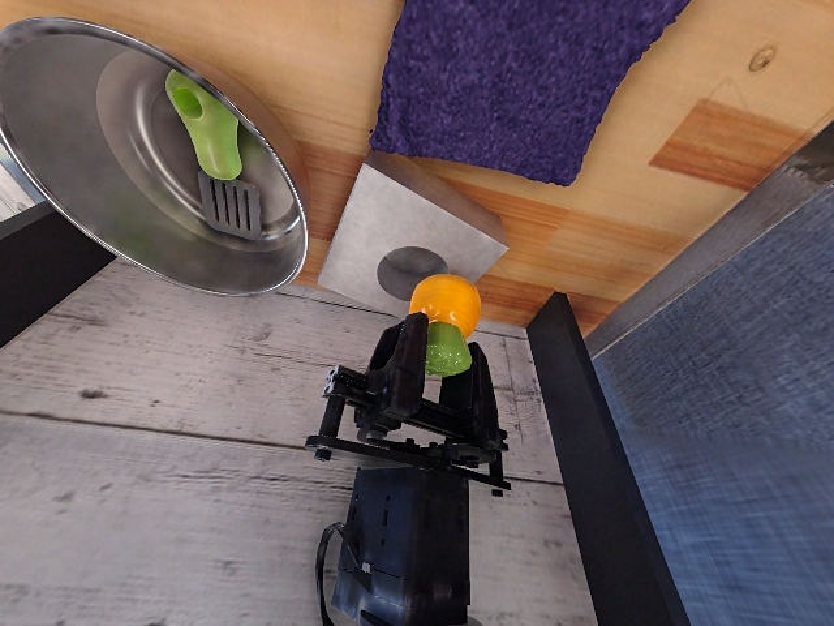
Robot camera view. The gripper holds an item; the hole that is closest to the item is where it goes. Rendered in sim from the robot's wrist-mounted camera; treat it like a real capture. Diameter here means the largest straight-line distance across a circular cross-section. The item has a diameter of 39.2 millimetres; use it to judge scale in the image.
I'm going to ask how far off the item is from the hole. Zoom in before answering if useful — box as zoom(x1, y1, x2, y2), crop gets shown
zoom(340, 160, 580, 400)
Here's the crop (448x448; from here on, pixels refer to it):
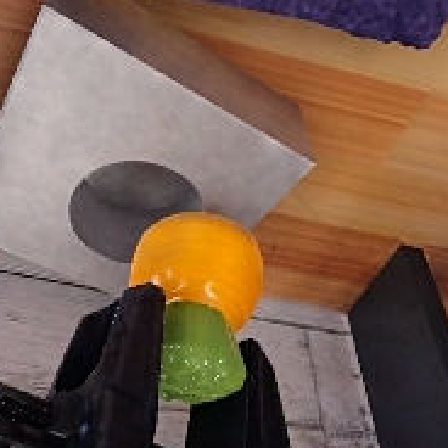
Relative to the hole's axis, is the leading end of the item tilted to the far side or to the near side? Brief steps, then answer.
Leading end at (198, 249)
50 mm back along its center line: (185, 395)
If it were straight, that would be at (200, 387)
The difference has a component of 9.5 px to the far side
At about 2.04 px/mm, that's 9.5 / 2.04 = 4.7 mm
Its rear end leans asin(4.7 / 50) = 5° that way, so its leading end points to the near side
Answer: near side
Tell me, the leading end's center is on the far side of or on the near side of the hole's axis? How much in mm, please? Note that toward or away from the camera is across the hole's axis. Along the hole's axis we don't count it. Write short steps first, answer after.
Leading end at (198, 249), hole at (136, 217)
Gap along the axis ≈ 9.5 mm
Pushed straight in, it lands at (197, 229)
Its miss has a component of 9.6 px to the far side
Scale that way ≈ 2.32 px/mm
Offset = 9.6 / 2.32 = 4.1 mm
Answer: far side, 4.1 mm
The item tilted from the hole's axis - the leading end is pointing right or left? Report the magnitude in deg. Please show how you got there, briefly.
Leading end at (198, 249)
50 mm back along its center line: (185, 395)
If it were straight, that would be at (200, 387)
The difference has a component of 14.3 px left
At about 3.93 px/mm, that's 14.3 / 3.93 = 3.6 mm
Its rear end leans asin(3.6 / 50) = 4° that way, so its leading end points right
Answer: right, 4°
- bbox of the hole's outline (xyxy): [68, 160, 204, 264]
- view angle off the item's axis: 49°
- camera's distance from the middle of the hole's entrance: 17.0 cm
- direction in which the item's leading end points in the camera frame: [0.13, -0.80, 0.59]
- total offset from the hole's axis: 20.6 mm
